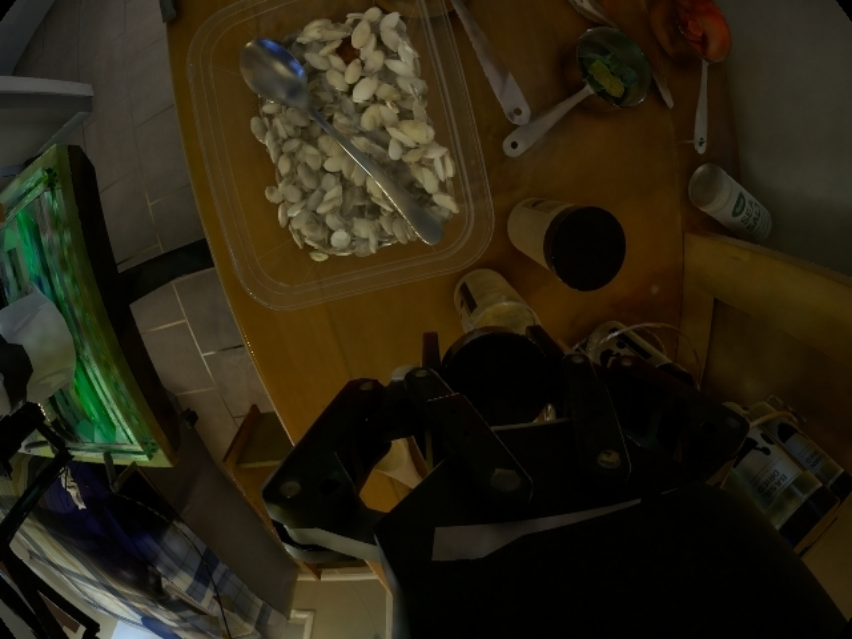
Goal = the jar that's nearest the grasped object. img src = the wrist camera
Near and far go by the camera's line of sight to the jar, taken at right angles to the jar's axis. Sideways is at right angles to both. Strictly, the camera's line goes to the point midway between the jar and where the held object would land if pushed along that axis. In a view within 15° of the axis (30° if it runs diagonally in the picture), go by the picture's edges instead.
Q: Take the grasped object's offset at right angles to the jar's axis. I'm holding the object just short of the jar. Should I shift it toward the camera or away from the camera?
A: I should shift it away from the camera.
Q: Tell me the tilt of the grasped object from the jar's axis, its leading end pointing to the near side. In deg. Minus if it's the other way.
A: -10
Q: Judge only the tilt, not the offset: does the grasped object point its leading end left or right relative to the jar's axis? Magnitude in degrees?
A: left, 5°
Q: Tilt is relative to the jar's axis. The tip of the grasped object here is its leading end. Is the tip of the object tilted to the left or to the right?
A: The tip is tilted to the left.
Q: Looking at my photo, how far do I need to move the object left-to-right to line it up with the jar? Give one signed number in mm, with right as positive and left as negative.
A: +15 mm
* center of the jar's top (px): [512, 347]
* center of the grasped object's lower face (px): [491, 378]
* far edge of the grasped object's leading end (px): [513, 418]
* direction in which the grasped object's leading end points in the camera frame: [-0.05, -0.19, 0.98]
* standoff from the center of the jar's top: 40 mm
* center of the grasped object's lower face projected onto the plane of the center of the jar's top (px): [474, 337]
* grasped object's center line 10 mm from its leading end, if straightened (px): [496, 391]
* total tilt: 11°
